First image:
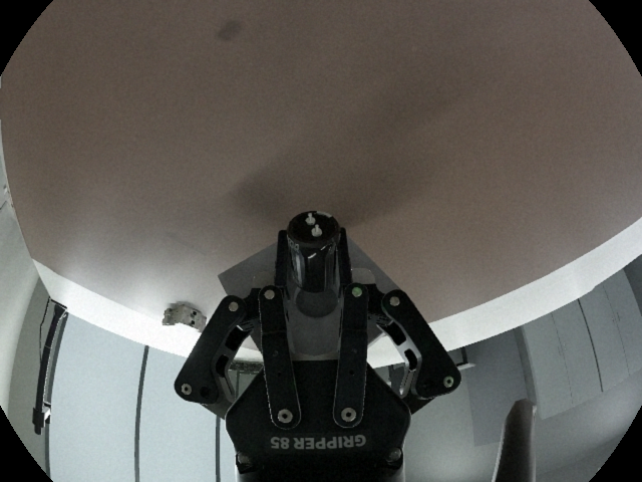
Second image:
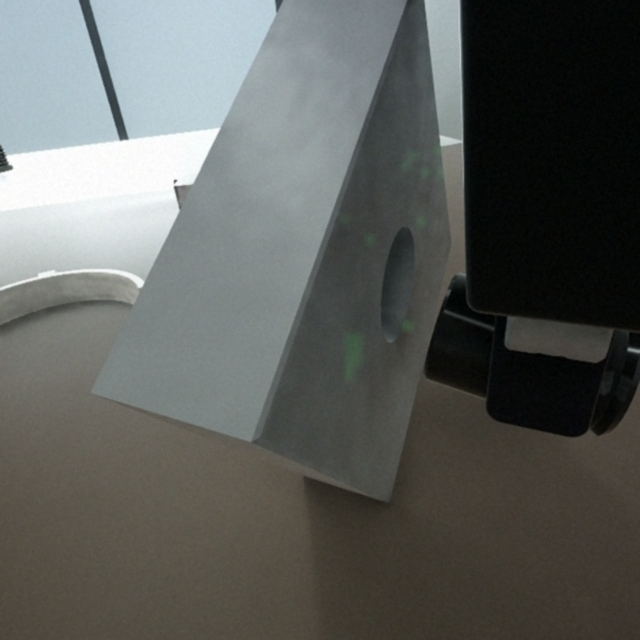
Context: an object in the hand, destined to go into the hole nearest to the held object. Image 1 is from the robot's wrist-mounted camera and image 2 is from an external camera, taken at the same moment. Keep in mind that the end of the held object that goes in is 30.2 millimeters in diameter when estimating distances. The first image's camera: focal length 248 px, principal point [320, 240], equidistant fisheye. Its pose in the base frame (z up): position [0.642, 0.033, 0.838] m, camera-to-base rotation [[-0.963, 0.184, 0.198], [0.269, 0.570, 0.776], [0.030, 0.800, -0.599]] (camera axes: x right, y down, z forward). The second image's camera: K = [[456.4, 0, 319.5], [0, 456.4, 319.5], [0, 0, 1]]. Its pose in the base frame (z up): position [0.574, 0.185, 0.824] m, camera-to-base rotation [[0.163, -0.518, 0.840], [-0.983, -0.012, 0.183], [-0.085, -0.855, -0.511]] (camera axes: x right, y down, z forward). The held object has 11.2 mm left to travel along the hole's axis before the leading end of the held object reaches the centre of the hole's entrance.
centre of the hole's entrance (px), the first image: [316, 296]
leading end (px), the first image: [315, 275]
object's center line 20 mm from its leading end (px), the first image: [314, 255]
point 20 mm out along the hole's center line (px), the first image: [315, 284]
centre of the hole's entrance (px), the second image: [399, 285]
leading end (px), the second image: [439, 325]
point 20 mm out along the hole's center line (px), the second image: [476, 294]
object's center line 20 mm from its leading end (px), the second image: [516, 348]
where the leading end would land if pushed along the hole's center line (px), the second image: [399, 319]
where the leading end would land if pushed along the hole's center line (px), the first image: [315, 282]
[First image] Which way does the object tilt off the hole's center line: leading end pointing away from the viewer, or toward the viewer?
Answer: toward
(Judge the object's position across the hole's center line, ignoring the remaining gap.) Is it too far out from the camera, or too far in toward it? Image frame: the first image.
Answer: Too far out from the camera, 11.0 mm.
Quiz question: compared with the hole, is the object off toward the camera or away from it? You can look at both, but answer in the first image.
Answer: Away from it
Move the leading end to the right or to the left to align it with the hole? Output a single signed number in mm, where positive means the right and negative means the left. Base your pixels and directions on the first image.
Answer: 0.1
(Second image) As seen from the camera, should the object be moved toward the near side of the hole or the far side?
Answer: near
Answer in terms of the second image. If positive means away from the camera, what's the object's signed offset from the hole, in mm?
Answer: +5.8 mm
